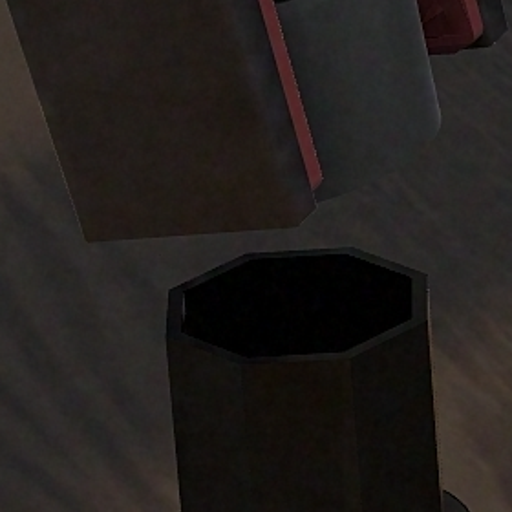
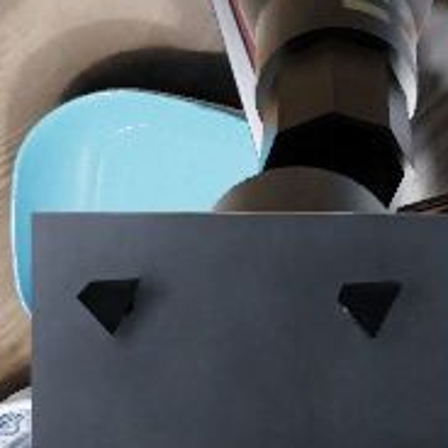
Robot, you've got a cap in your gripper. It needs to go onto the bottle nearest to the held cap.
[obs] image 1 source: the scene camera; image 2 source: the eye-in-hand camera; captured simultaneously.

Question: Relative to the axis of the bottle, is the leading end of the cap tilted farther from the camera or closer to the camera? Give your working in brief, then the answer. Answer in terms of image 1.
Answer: Leading end at (271, 151)
10 mm back along its center line: (248, 49)
If it were straight, that would be at (262, 50)
The difference has a component of 2.5 px farther from the camera
At about 4.37 px/mm, that's 2.5 / 4.37 = 0.6 mm
Its back end leans asin(0.6 / 10) = 3° that way, so its leading end points closer to the camera
Answer: Closer

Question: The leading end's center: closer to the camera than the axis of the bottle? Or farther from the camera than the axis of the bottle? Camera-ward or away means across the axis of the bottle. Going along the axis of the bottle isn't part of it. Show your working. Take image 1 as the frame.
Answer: Image 1: leading end at (271, 151), bottle at (296, 304)
Image 2: leading end at (299, 255), bottle at (336, 176)
Let g be the gap along the axis, d the offset away from image 1's camera, and s the offset to the right in image 1
s ≈ -1.1 mm
In image 1 it looks 13.9 mm out along the axis: 0.91 g + 0.42 d = 13.9
In image 2 it looks -5.8 mm across the axis (right is positive): 0.89 d + 0.46 s = -5.8
Solving: g = 18.0 mm, d = -5.9 mm
Answer: Closer

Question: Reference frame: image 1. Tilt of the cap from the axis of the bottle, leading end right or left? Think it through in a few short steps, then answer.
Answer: Leading end at (271, 151)
10 mm back along its center line: (248, 49)
If it were straight, that would be at (262, 50)
The difference has a component of 14.0 px left
At about 11.16 px/mm, that's 14.0 / 11.16 = 1.3 mm
Its back end leans asin(1.3 / 10) = 7° that way, so its leading end points right
Answer: Right
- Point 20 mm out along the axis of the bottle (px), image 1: (279, 105)
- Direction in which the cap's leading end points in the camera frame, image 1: [0.22, 0.90, 0.36]
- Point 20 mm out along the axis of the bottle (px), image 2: (336, 254)
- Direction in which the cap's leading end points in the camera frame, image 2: [0.05, -0.50, 0.87]
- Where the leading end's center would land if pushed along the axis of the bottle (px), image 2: (301, 185)
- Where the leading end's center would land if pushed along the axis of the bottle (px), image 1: (286, 333)
